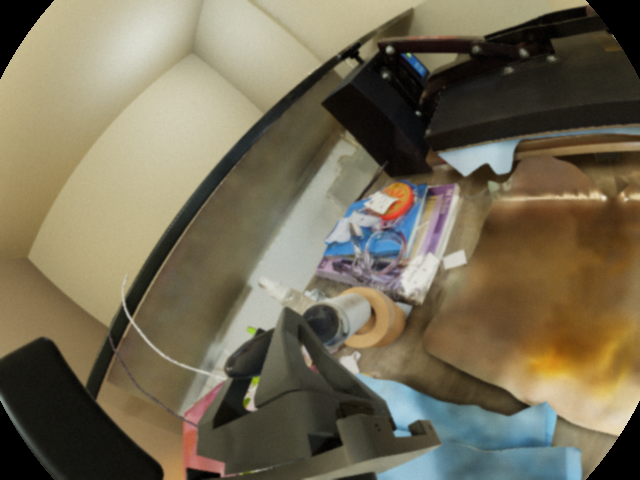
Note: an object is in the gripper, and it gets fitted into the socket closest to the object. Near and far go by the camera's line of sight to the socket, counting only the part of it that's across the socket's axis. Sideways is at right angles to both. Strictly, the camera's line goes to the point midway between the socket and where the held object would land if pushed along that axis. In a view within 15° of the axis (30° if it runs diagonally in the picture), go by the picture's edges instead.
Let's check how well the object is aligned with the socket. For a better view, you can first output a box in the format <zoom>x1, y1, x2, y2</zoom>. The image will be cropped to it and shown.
<zoom>300, 240, 440, 380</zoom>
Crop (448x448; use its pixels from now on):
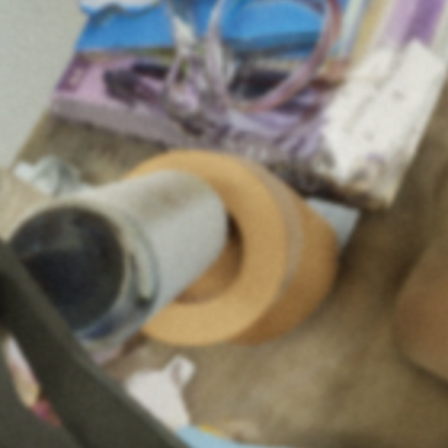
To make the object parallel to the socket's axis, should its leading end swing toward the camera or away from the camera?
toward
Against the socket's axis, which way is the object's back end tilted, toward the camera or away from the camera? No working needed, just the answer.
toward
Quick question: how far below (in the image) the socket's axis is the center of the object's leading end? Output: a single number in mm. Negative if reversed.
-10.0
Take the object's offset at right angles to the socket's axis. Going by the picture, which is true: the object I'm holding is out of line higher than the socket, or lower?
higher
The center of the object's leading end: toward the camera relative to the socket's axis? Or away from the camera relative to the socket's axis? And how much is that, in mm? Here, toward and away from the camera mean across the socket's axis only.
1.2 mm away
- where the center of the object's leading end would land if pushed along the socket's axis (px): [177, 224]
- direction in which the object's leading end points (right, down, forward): [0.36, 0.14, 0.92]
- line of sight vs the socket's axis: 17 degrees
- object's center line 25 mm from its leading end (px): [154, 236]
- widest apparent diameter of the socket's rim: 112 px
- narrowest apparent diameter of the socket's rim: 109 px
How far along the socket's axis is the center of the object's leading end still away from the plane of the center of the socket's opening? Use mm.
Hard to tell at this size: probably 2 to 33 mm. A closer look would settle it.
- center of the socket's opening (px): [187, 249]
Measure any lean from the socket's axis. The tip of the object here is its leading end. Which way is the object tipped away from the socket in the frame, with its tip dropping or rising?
rising
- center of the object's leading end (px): [171, 225]
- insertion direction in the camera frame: [0.42, 0.20, 0.88]
